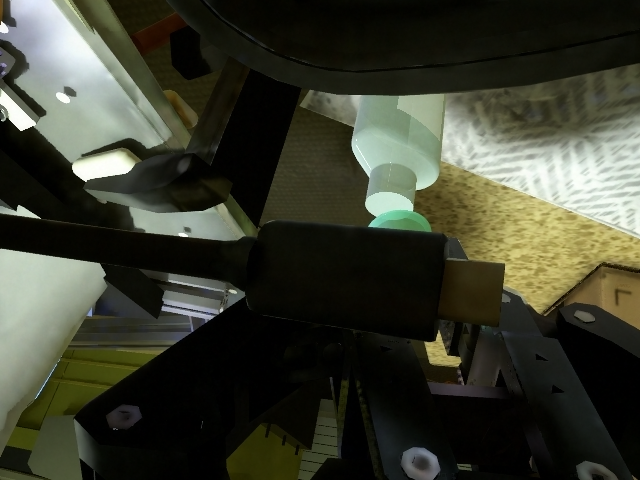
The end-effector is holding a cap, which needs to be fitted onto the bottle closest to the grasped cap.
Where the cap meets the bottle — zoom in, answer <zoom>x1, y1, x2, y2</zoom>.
<zoom>360, 140, 510, 290</zoom>
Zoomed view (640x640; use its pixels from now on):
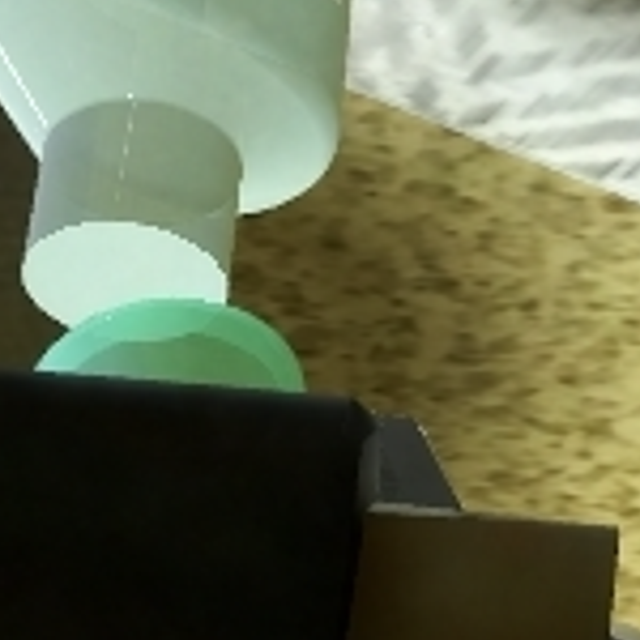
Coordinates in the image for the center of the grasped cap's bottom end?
(163, 401)
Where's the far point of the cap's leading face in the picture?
(155, 499)
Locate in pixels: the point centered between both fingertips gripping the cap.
(166, 520)
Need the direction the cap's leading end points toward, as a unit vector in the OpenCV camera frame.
[0.03, -0.69, 0.73]
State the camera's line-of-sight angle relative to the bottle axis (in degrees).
55
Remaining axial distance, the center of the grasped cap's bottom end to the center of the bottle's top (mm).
13 mm
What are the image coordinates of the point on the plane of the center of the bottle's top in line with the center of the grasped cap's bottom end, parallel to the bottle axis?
(180, 270)
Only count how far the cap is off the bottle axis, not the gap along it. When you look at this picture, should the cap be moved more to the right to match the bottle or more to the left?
left
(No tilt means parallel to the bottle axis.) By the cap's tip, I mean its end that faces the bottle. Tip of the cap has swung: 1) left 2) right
1
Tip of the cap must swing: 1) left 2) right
2
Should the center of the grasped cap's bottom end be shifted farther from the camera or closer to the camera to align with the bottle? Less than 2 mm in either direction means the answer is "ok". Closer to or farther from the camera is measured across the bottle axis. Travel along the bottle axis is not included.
Farther
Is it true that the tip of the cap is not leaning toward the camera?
Yes
